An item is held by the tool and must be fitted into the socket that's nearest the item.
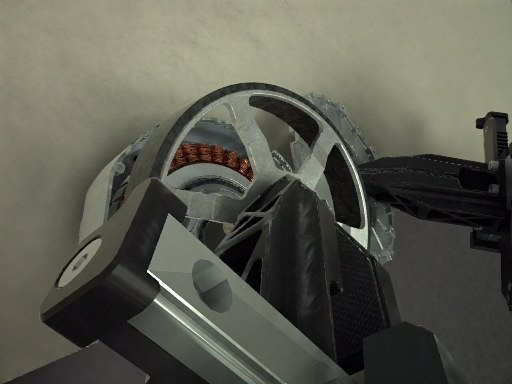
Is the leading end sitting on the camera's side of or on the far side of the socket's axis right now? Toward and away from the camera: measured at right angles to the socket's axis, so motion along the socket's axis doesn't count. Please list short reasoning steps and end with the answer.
Leading end at (229, 226), socket at (222, 238)
Gap along the axis ≈ 14.2 mm
Pushed straight in, it lands at (208, 234)
Its miss has a component of 11.4 px towards the camera
Scale that way ≈ 2.28 px/mm
Offset = 11.4 / 2.28 = 5.0 mm
Answer: Camera's side

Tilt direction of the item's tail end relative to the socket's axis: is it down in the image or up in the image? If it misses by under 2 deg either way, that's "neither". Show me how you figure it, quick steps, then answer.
Leading end at (229, 226)
10 mm back along its center line: (247, 224)
If it were straight, that would be at (246, 220)
The difference has a component of 4.5 px down in the image
At about 3.07 px/mm, that's 4.5 / 3.07 = 1.5 mm
Its tail end leans asin(1.5 / 10) = 9° that way, so its leading end points up in the image
Answer: Down

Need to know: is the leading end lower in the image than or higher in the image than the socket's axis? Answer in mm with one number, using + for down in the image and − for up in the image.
-3.3
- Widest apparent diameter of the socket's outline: 41 px
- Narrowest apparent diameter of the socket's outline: 34 px
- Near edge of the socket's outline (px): (206, 244)
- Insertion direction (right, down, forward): [-0.59, 0.26, 0.77]
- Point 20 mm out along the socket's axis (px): (253, 228)
